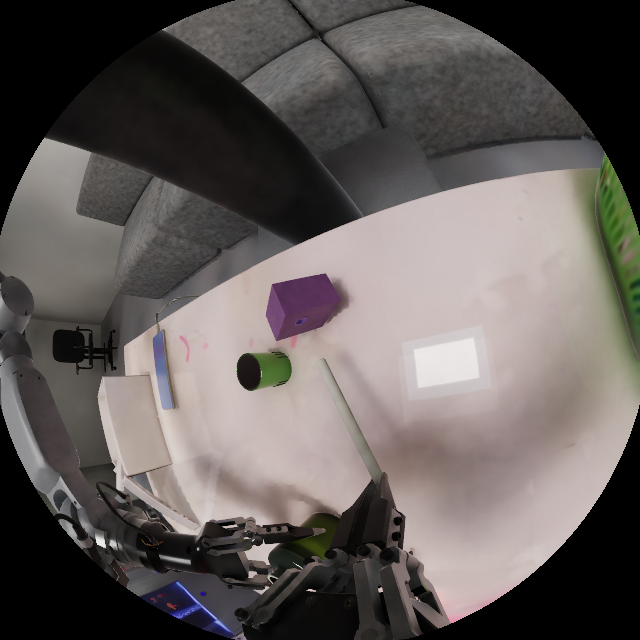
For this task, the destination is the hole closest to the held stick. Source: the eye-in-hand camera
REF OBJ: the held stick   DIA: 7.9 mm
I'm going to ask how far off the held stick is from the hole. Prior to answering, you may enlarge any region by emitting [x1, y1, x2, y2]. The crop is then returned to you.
[280, 300, 400, 420]
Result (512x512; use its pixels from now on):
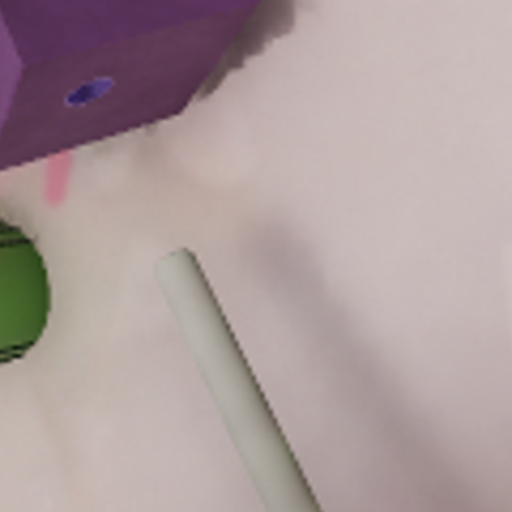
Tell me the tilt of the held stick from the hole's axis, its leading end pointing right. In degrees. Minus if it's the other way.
0
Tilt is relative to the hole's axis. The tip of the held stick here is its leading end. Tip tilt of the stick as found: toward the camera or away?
As found, the tip is tilted 11° away from the camera.
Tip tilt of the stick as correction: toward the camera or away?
As correction, the tip should be tilted 11° toward the camera.
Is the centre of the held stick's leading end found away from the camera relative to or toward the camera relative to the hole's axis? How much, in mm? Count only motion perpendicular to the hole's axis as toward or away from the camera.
Hard to tell from this view: probably between 1 mm toward and 9 mm away. I'd look again from closer, or from another side.
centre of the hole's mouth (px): (89,92)
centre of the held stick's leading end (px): (172,260)
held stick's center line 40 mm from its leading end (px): (272,465)
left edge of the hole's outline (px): (67,102)
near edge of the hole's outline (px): (85,84)
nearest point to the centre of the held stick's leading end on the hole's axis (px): (168,260)
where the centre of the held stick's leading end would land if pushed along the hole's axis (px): (93,93)
